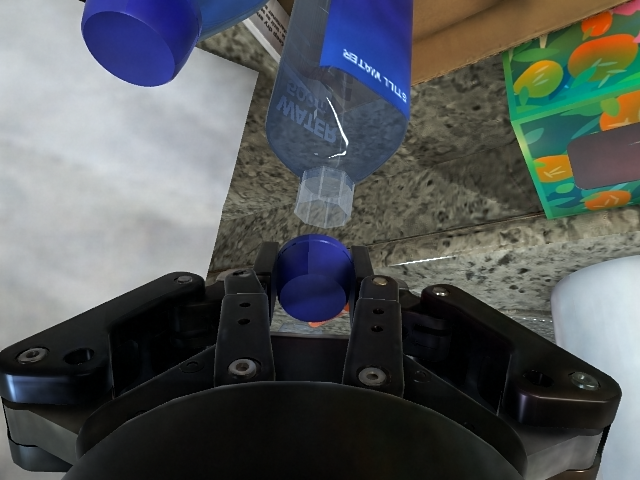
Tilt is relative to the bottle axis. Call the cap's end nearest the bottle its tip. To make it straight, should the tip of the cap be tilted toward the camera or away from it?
The tip should be tilted 26° toward the camera.

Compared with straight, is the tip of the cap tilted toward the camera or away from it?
The tip is tilted 26° away from the camera.

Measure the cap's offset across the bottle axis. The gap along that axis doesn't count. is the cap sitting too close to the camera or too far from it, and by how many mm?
too close to the camera, 2.8 mm

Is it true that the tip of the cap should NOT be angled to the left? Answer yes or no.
yes

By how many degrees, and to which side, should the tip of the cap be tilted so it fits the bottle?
4° to the right

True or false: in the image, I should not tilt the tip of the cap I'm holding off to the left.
True
